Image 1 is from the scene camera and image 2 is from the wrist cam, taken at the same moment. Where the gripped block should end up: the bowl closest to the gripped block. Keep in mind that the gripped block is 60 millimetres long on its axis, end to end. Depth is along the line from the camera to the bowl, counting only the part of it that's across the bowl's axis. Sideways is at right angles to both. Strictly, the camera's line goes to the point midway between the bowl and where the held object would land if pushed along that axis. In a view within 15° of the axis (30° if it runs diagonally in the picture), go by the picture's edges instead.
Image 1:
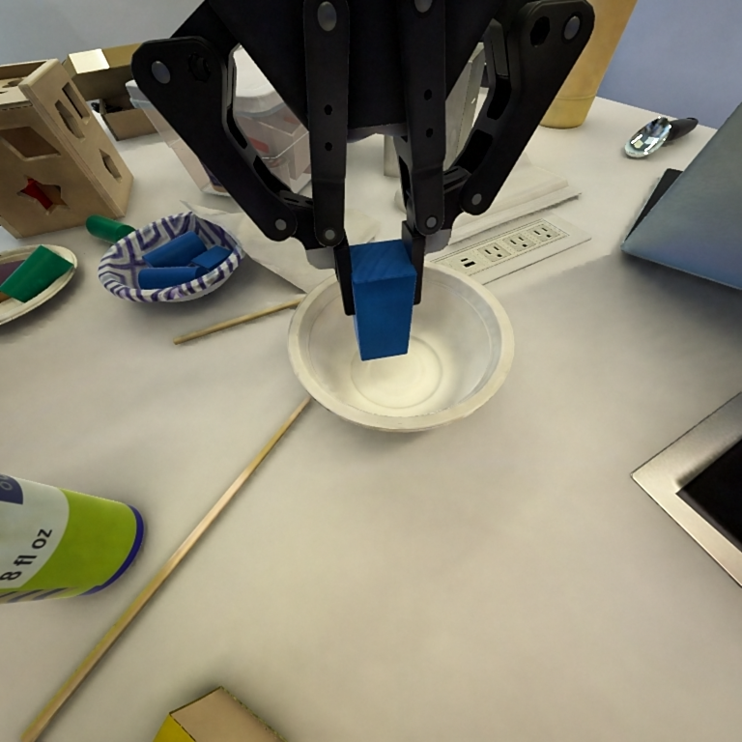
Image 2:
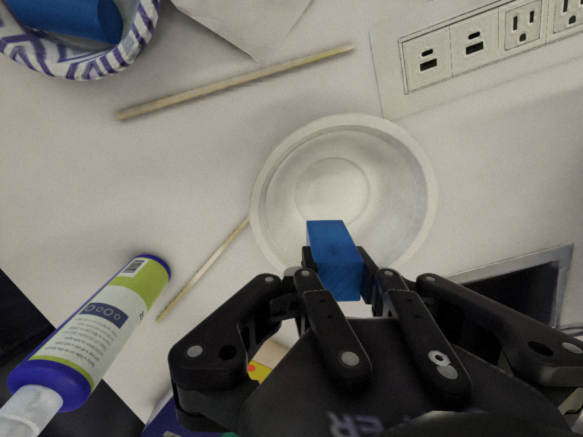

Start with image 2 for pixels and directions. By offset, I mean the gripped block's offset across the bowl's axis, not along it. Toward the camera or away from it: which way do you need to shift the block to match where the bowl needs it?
Toward
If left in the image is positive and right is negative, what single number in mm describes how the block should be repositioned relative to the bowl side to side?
-21 mm
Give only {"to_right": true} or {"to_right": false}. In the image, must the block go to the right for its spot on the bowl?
{"to_right": true}
